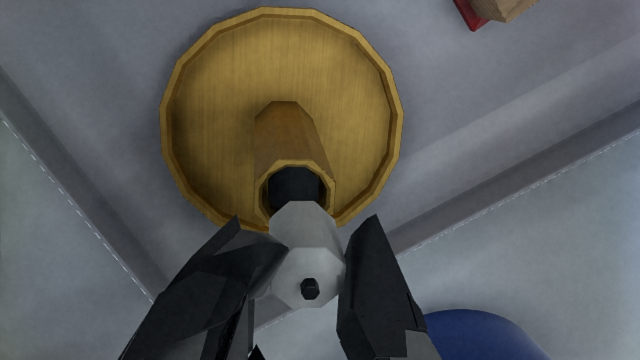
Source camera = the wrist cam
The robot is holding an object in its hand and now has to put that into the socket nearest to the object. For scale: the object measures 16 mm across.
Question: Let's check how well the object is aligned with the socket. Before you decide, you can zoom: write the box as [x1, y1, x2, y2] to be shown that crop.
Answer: [200, 110, 400, 310]
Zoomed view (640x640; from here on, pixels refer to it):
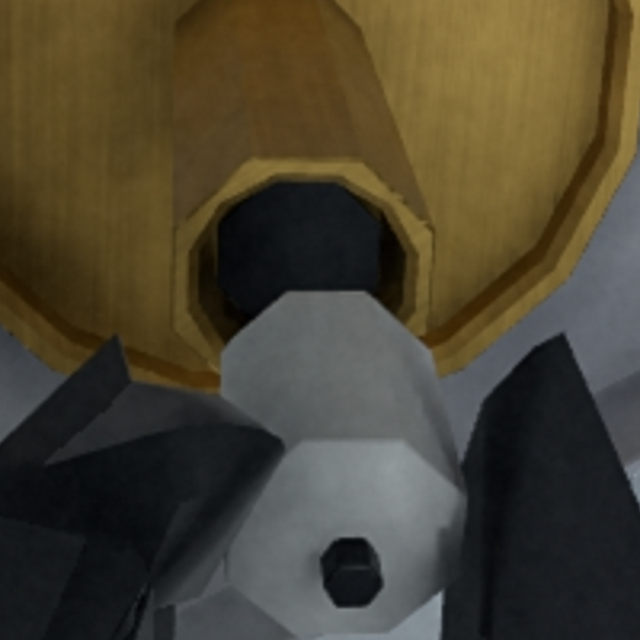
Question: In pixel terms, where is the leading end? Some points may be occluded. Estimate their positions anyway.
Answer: (322, 369)
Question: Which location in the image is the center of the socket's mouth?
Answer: (303, 282)
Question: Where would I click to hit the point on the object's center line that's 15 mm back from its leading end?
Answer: (338, 480)
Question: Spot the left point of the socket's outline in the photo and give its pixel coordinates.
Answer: (193, 300)
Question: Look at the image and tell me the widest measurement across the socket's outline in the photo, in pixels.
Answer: 221 px
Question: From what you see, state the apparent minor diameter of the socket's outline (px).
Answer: 200 px
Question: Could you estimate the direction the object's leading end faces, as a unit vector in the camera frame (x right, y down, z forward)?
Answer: [-0.11, -0.45, 0.89]
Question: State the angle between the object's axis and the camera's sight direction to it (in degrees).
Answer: 31.6 degrees
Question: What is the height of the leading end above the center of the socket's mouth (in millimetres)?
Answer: 17.5 mm
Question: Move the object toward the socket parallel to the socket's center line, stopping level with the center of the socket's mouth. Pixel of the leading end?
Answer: (307, 280)
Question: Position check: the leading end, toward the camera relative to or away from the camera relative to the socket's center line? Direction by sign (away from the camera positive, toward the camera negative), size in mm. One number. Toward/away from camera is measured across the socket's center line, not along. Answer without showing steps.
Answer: -0.1
